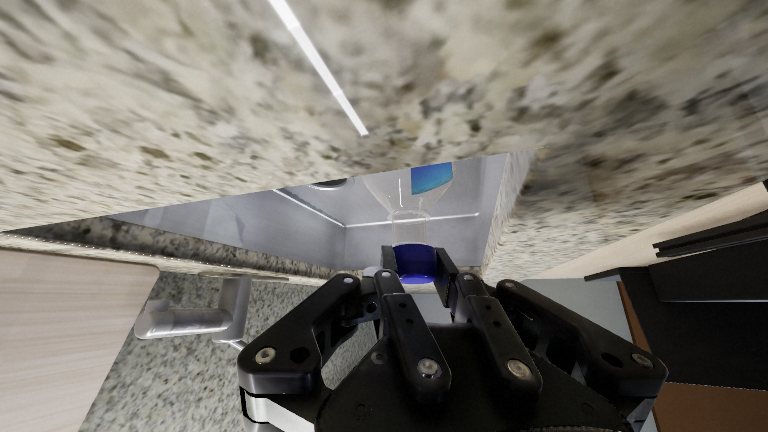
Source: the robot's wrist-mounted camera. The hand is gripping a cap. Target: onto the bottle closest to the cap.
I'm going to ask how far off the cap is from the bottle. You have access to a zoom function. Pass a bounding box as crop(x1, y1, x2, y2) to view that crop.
crop(370, 200, 470, 300)
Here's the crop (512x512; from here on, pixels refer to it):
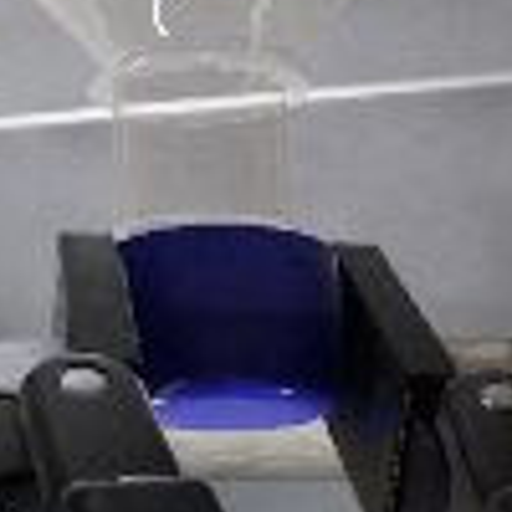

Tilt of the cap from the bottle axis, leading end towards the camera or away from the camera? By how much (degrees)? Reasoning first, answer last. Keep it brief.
If it were straight, the cap would be seen about 79° from end-on
It's seen about 73° from end-on
Its rear end leans 79 - 73 = 6° towards the camera, so its leading end points away from the camera
Final answer: 6° away

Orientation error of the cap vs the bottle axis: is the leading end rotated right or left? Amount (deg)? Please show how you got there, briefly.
Leading end at (218, 258)
10 mm back along its center line: (220, 336)
If it were straight, that would be at (221, 337)
The difference has a component of 0.3 px left
At about 8.0 px/mm, that's 0.3 / 8.0 = 0.0 mm
Its rear end leans asin(0.0 / 10) = 0° that way
Final answer: 0°

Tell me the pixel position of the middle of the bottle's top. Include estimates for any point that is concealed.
(202, 233)

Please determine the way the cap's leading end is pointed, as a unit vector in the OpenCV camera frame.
[0.02, -0.91, 0.41]

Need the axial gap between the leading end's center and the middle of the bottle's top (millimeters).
6.2

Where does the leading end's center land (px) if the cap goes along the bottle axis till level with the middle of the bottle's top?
(217, 211)

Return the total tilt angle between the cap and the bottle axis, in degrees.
6
